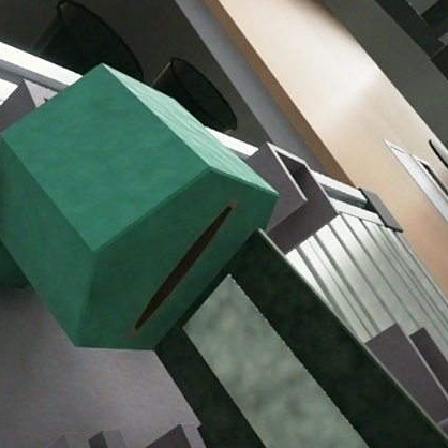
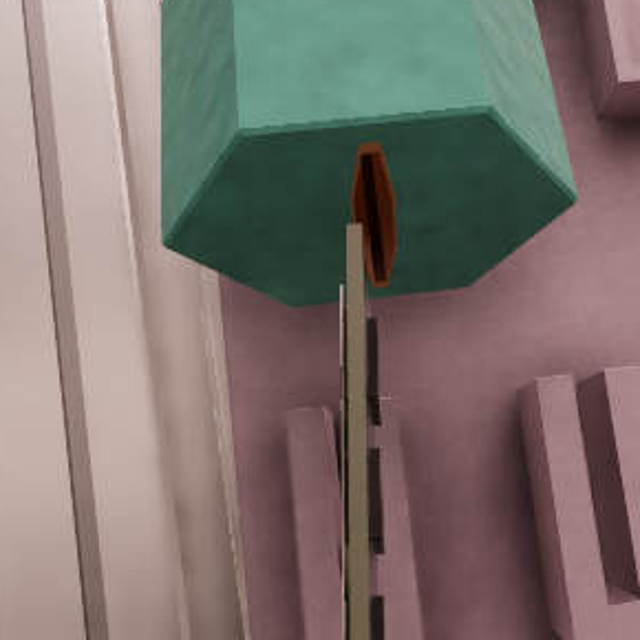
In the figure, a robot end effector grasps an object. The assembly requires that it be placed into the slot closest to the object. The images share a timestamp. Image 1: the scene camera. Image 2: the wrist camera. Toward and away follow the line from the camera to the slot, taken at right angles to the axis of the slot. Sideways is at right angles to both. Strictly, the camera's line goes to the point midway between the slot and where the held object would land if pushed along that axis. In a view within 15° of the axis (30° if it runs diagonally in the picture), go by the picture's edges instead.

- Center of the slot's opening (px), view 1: (180, 270)
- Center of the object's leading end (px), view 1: (205, 291)
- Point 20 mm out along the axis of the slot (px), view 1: (244, 342)
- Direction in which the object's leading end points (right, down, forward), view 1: [-0.46, -0.62, 0.63]
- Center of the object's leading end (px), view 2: (361, 284)
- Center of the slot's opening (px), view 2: (375, 225)
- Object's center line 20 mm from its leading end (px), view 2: (364, 458)
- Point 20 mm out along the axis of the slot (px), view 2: (393, 381)
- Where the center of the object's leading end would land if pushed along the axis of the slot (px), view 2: (354, 220)
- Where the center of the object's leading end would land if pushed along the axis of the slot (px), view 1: (179, 261)

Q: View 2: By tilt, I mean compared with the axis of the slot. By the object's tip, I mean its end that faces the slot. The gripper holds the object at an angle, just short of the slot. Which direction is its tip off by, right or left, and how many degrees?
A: Right, 5 degrees

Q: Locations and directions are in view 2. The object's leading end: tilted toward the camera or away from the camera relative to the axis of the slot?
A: Toward

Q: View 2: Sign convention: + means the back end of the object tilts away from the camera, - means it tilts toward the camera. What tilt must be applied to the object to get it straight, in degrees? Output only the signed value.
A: -2

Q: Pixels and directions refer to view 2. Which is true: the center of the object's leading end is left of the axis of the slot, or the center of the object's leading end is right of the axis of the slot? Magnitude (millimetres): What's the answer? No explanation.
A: Left, 2.4 mm

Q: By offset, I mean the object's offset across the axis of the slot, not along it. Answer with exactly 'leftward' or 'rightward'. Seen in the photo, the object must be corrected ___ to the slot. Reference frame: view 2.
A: rightward

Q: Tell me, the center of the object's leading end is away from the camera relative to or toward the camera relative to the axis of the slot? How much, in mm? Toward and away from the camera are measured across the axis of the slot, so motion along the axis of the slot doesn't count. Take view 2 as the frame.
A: Toward, 1.9 mm

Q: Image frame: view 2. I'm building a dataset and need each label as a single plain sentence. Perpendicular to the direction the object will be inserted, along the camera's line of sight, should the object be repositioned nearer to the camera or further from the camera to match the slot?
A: It should be repositioned further from the camera.

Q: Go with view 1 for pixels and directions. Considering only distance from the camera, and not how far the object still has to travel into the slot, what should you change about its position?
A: Move it farther from the camera

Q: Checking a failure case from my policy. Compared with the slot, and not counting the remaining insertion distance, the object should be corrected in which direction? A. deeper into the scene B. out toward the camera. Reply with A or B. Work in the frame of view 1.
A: A

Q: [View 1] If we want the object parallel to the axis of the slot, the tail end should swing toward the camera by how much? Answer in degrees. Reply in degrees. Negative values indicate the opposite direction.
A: -4

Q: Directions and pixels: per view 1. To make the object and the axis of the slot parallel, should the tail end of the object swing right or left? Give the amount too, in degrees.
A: Right, 4°

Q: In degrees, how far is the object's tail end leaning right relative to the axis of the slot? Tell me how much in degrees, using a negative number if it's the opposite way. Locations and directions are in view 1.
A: -4
